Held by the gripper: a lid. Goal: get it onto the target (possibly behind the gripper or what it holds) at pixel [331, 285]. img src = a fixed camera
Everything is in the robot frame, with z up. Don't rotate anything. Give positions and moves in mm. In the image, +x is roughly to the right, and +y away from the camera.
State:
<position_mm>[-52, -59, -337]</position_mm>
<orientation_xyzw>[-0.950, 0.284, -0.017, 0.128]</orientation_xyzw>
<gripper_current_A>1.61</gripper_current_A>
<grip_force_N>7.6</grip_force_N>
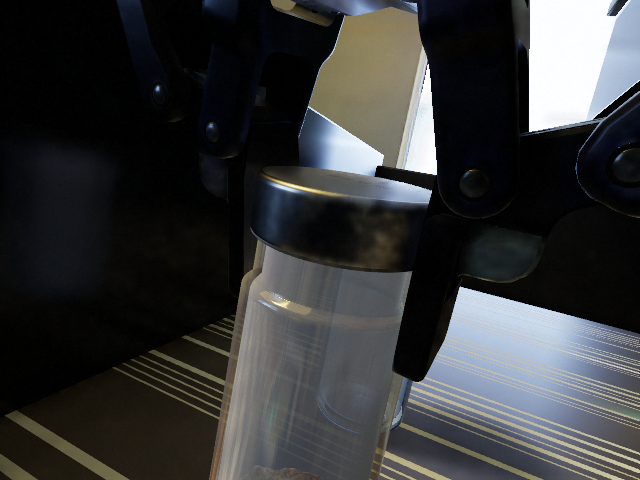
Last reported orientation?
[-0.950, 0.284, -0.017, 0.128]
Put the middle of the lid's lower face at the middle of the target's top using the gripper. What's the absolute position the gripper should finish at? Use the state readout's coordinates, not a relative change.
[-52, -59, -349]
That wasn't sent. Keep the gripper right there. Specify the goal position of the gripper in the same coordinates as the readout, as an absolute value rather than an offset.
[-52, -59, -337]
